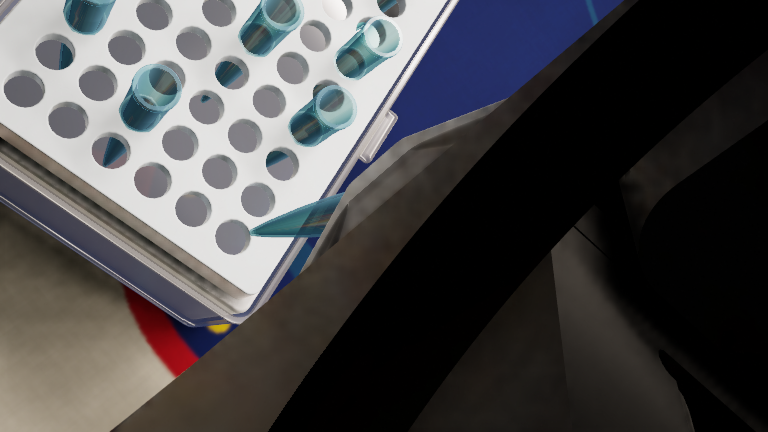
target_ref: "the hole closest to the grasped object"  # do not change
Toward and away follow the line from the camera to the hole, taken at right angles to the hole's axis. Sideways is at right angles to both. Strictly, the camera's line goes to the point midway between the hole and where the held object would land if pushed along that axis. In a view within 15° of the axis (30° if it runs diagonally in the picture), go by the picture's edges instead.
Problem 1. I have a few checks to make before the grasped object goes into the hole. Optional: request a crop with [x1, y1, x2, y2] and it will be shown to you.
[150, 170, 340, 360]
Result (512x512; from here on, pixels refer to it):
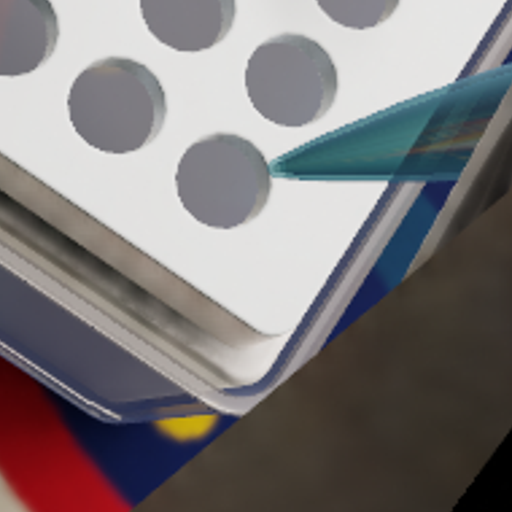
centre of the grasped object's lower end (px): (277, 168)
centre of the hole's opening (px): (223, 180)
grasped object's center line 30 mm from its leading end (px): (446, 134)
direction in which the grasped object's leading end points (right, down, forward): [-0.48, 0.09, 0.87]
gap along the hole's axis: 23 mm
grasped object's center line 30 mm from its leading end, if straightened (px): (415, 98)
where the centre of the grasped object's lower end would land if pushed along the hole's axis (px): (197, 208)
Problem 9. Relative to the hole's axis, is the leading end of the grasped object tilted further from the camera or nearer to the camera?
nearer
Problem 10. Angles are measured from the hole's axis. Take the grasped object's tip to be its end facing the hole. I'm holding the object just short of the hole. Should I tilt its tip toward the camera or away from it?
Away from the camera.
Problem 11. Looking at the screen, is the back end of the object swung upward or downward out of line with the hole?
downward
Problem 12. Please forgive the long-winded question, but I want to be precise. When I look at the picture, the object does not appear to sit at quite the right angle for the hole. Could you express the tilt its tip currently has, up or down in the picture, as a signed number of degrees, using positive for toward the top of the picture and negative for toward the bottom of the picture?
+6°
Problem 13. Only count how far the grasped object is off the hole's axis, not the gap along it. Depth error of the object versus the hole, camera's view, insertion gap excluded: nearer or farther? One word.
nearer
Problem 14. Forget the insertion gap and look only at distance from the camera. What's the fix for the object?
Move it away from the camera.
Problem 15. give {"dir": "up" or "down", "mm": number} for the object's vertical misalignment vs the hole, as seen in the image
{"dir": "down", "mm": 1}
